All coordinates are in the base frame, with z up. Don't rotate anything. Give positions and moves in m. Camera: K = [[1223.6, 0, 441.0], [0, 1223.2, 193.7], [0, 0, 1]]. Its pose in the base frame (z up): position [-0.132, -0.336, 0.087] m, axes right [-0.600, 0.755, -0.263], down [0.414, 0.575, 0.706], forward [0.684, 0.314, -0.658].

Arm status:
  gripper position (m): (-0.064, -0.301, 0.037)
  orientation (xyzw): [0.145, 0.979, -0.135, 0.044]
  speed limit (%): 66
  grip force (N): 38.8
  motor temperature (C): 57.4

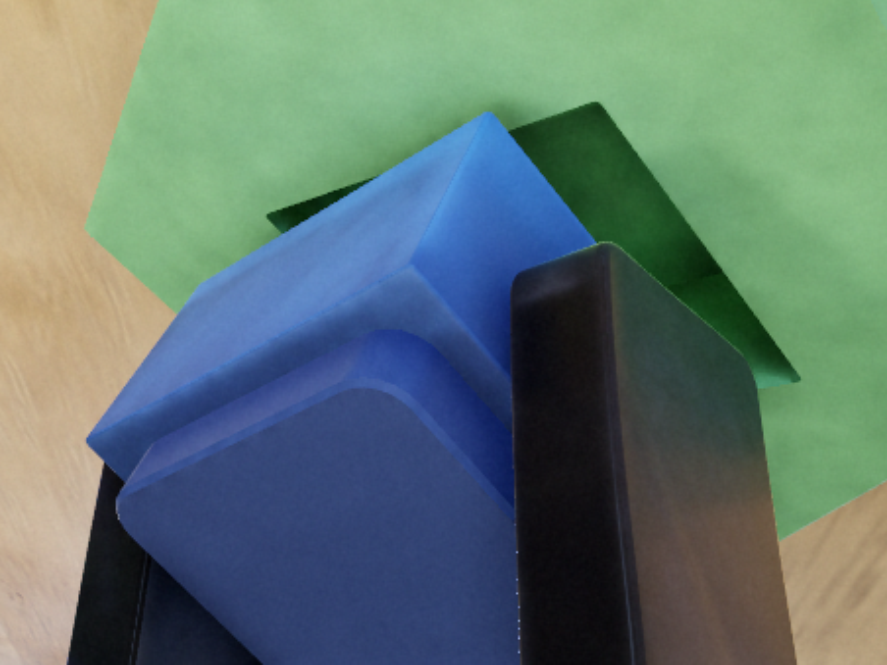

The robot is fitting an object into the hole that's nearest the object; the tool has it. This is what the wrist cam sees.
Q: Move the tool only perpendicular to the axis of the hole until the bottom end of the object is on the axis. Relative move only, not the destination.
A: (-0.002, 0.004, 0.000)
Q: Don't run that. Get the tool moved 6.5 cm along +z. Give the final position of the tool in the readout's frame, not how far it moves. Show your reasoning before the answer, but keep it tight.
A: Now at (-0.064, -0.301, 0.037)
Move by (0.000, 0.000, 0.065)
x: -0.064 + 0.000 = -0.064
y: -0.301 + 0.000 = -0.301
z: 0.037 + 0.065 = 0.102
=> (-0.064, -0.301, 0.102)
